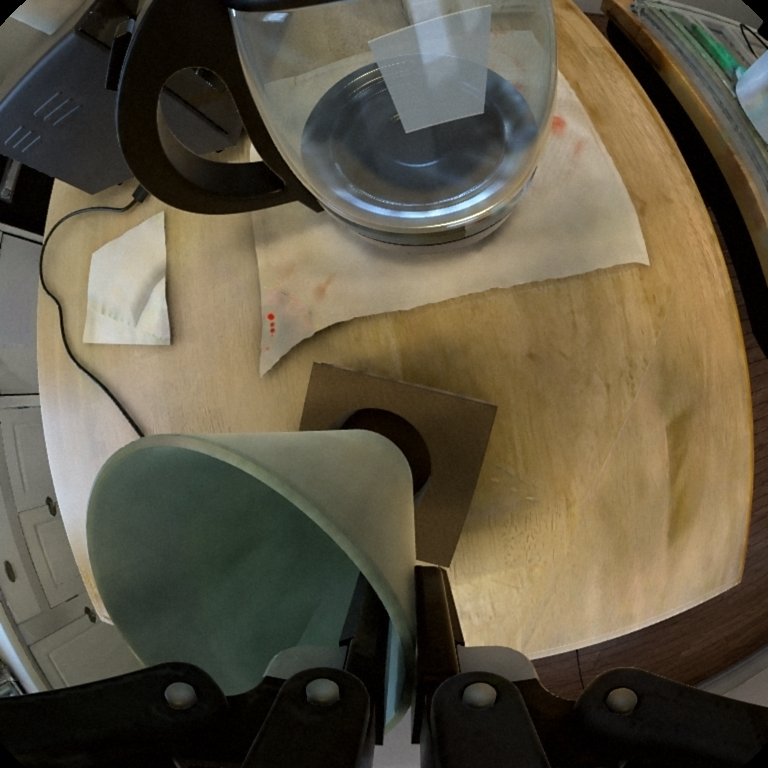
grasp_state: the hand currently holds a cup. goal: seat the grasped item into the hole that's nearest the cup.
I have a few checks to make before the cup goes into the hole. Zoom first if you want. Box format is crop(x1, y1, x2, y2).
crop(170, 360, 510, 700)
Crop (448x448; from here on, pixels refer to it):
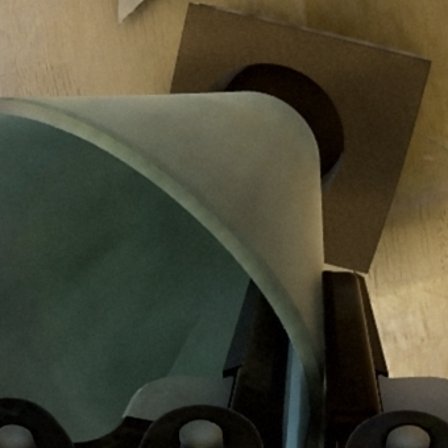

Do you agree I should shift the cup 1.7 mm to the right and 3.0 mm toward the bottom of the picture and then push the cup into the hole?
Not yet. That move goes the wrong way. Shift the cup 1.7 mm to the right and 3.0 mm toward the top of the picture. Then slide it straight in.
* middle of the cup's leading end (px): (250, 159)
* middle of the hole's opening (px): (265, 140)
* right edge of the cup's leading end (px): (319, 162)
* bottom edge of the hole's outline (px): (266, 213)
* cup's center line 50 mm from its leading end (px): (207, 204)
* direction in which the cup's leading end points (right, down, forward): [0.19, -0.02, 0.98]
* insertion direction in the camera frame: [0.18, 0.00, 0.98]
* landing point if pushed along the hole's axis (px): (261, 147)
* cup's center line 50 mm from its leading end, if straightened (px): (209, 202)
